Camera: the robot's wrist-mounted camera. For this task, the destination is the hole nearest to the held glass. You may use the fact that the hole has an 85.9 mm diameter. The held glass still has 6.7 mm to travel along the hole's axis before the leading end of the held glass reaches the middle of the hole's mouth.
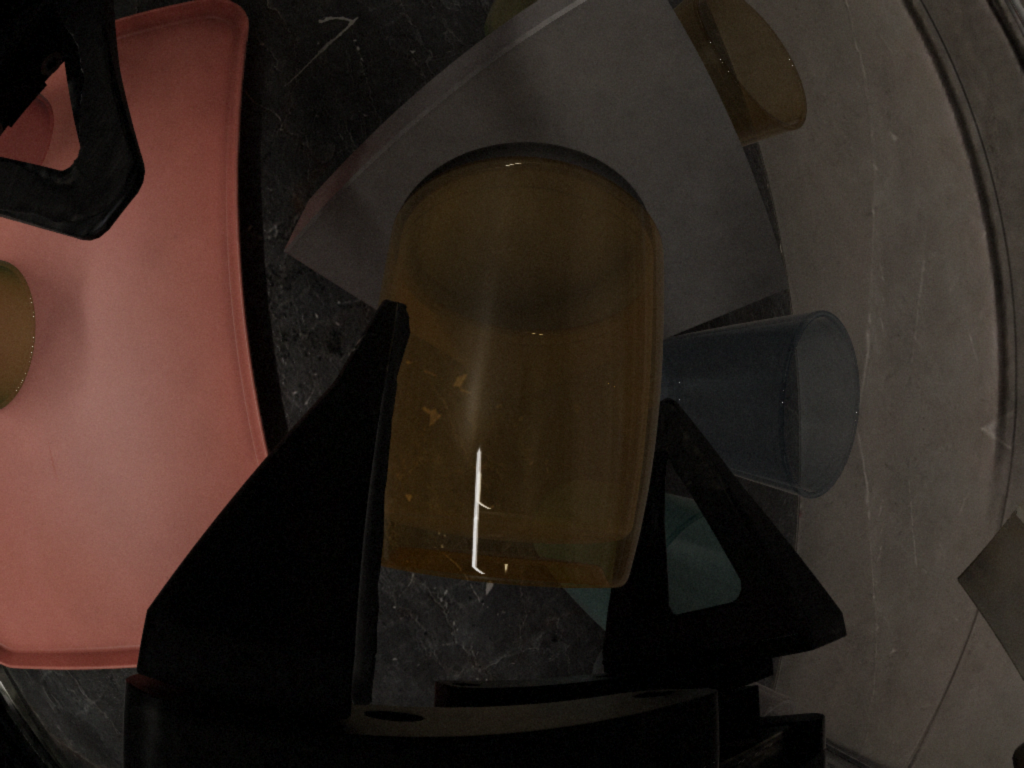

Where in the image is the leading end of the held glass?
[525, 263]
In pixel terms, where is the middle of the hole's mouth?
[523, 258]
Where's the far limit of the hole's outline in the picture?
[526, 337]
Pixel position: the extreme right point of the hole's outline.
[650, 256]
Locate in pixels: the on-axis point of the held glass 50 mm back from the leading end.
[512, 413]
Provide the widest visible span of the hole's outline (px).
259 px
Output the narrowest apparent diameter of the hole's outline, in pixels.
194 px
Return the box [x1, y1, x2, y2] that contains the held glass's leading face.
[391, 153, 663, 332]
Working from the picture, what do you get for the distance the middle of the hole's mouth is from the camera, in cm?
14.9 cm
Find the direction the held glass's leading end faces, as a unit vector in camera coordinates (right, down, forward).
[0.08, -0.91, 0.41]
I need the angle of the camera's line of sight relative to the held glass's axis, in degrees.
50°
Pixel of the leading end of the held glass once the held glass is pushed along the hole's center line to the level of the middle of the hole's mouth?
[525, 249]
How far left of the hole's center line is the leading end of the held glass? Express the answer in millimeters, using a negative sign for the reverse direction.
-0.7
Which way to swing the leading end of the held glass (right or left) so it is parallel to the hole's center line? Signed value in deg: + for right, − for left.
-6
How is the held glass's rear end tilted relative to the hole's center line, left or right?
left
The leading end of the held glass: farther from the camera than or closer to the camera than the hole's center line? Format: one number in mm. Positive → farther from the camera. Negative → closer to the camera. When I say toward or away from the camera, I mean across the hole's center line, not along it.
-3.8
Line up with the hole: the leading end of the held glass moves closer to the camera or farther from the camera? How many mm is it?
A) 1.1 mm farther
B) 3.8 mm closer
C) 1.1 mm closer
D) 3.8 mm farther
D
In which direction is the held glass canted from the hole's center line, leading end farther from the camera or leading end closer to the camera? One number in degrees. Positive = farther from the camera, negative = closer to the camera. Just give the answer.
-7
